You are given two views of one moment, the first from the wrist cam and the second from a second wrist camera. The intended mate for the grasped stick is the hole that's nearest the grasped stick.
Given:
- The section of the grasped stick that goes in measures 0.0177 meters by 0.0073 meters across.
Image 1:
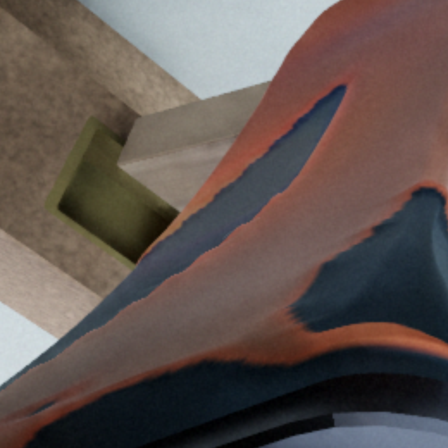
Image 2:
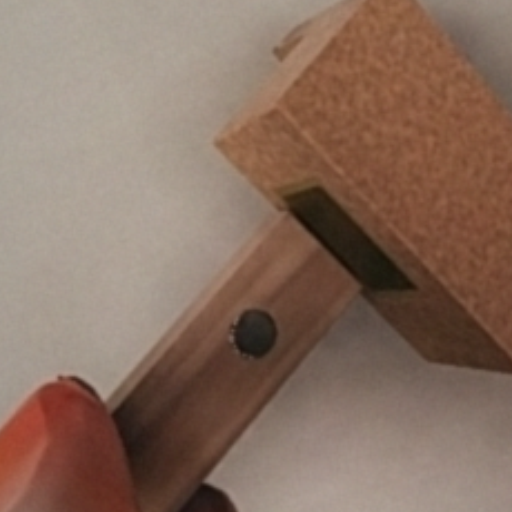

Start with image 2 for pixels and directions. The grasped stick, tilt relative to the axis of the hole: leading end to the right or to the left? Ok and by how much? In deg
2° right
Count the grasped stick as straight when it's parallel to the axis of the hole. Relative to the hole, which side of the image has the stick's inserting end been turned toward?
Right
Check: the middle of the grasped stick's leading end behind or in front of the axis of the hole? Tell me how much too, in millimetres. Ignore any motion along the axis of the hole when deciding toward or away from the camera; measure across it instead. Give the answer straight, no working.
5 mm behind
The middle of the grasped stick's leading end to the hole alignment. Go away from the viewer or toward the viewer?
Toward
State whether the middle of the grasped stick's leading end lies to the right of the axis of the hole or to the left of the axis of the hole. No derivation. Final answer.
Left
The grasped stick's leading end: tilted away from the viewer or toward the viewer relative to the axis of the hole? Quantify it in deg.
5° toward
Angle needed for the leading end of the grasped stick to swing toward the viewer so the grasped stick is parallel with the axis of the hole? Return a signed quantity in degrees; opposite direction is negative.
-5
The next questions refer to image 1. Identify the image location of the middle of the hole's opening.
[141, 214]
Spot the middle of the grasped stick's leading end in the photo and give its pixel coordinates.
[174, 178]
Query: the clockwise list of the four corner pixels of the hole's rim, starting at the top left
[97, 127], [219, 220], [183, 298], [55, 208]
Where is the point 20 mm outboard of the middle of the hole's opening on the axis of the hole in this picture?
[238, 206]
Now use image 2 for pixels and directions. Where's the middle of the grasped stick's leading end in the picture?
[317, 248]
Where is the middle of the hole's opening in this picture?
[348, 242]
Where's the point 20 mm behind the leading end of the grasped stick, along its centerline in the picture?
[236, 343]
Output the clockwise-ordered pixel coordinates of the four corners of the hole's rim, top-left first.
[281, 196], [319, 185], [419, 290], [373, 290]
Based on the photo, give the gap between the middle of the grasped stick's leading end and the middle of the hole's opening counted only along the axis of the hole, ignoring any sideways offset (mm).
2
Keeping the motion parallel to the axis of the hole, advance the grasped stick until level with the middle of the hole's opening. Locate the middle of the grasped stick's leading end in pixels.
[323, 239]
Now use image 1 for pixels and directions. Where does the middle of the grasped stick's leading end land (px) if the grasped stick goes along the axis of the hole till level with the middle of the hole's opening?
[166, 179]
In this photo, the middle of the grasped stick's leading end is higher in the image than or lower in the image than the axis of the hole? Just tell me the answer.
Higher
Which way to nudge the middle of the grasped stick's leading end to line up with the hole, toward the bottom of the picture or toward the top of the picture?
Down
